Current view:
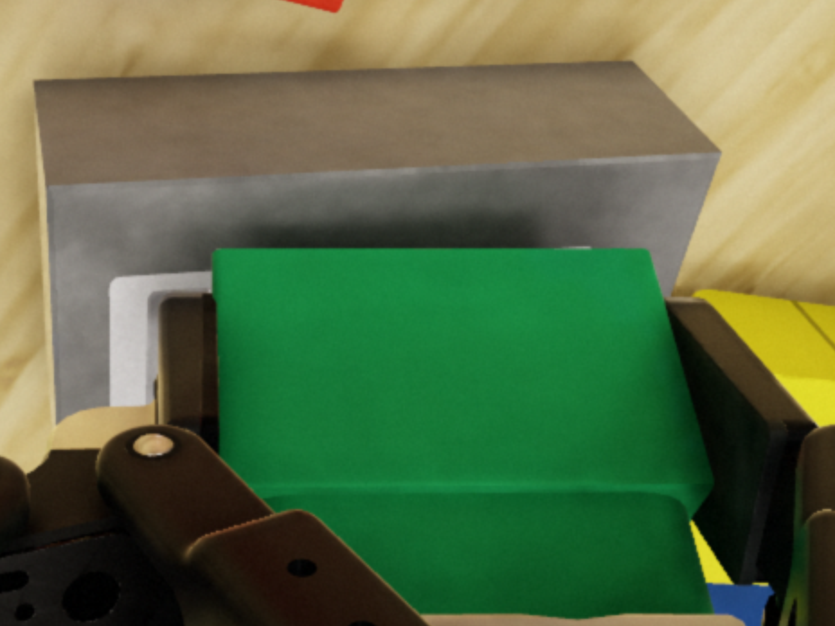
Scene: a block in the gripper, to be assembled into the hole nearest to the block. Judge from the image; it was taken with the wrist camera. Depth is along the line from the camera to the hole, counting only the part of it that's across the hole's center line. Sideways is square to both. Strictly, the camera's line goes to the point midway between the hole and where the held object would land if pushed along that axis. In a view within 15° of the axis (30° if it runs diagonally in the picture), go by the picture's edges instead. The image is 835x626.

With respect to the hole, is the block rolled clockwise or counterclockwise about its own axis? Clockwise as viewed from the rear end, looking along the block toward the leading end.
Counterclockwise

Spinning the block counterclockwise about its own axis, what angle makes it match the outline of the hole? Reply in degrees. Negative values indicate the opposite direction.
-3.7

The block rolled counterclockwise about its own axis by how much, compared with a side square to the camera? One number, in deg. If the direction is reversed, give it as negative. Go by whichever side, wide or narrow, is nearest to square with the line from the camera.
-12.9

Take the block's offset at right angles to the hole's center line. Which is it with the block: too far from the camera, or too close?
Too close to the camera, 15 mm.

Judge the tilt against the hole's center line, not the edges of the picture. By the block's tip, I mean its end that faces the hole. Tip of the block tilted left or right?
Right

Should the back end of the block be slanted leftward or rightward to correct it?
It should be slanted rightward.

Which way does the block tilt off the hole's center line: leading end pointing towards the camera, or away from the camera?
Towards
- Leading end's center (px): (417, 312)
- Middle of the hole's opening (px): (347, 363)
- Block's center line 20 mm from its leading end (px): (433, 426)
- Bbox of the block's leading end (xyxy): [210, 247, 652, 368]
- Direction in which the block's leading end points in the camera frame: [-0.02, -0.80, 0.60]
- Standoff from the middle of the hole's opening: 11 mm
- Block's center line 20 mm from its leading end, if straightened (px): (461, 401)
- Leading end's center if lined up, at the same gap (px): (364, 408)
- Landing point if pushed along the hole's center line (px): (396, 268)
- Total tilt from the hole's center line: 17.7°
